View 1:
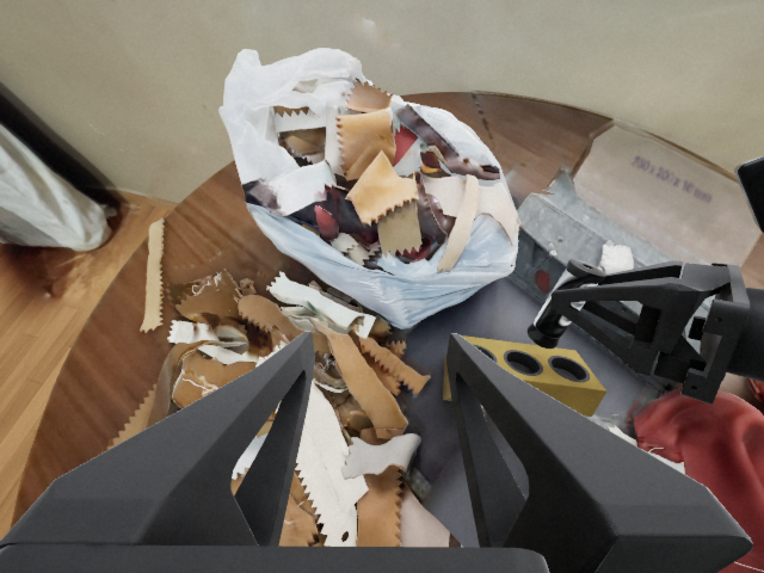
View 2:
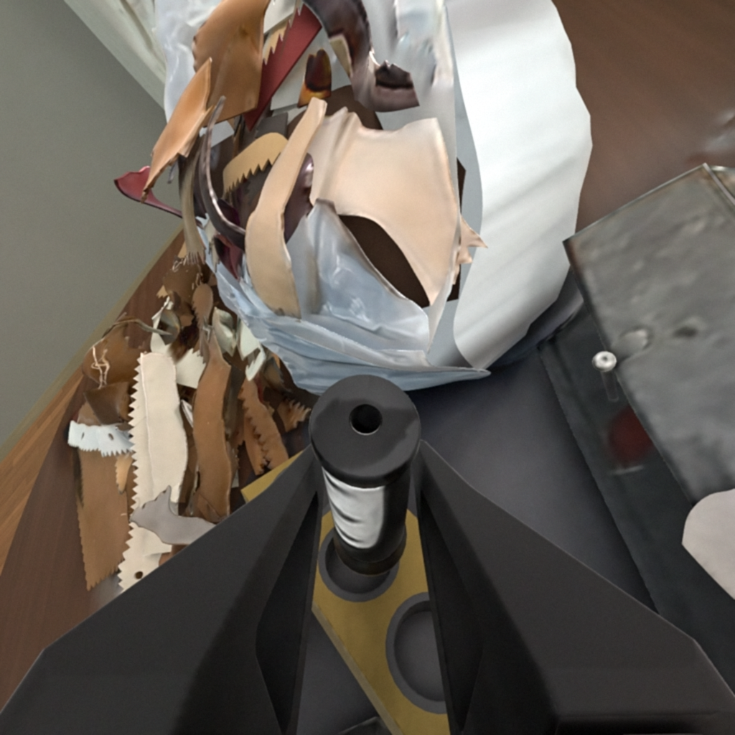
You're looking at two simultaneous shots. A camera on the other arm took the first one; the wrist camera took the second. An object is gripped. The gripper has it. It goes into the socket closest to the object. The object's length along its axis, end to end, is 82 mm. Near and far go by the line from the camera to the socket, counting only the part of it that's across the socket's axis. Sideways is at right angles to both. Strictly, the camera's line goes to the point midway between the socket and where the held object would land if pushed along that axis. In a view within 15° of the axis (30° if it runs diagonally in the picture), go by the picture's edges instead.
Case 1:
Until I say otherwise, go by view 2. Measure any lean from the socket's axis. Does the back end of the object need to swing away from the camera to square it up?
Yes
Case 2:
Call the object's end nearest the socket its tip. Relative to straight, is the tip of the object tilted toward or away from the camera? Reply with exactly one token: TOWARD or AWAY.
AWAY
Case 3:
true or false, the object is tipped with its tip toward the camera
false
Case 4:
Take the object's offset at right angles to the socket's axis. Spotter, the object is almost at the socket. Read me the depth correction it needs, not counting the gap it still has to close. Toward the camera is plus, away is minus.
-6.3 mm
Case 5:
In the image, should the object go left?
Yes
